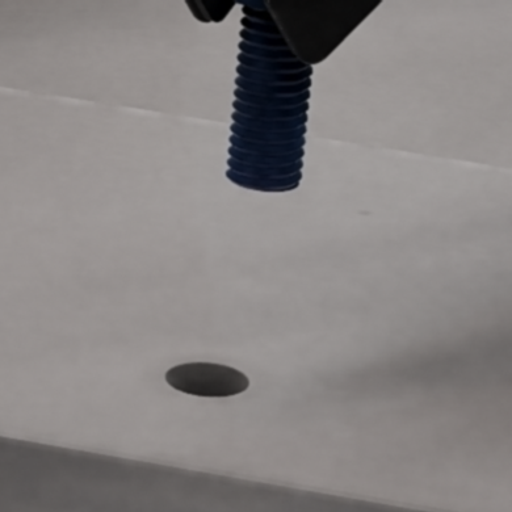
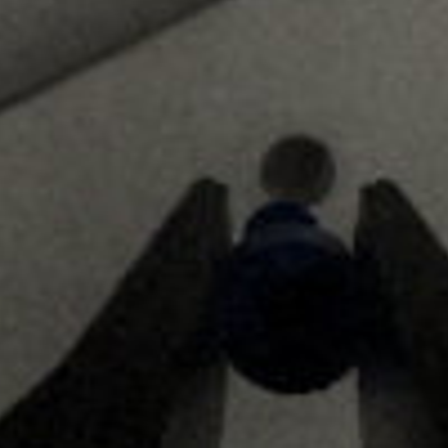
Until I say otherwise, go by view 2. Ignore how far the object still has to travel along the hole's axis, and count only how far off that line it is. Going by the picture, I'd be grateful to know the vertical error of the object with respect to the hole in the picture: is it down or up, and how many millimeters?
Down, 3 mm
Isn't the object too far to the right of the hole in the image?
No
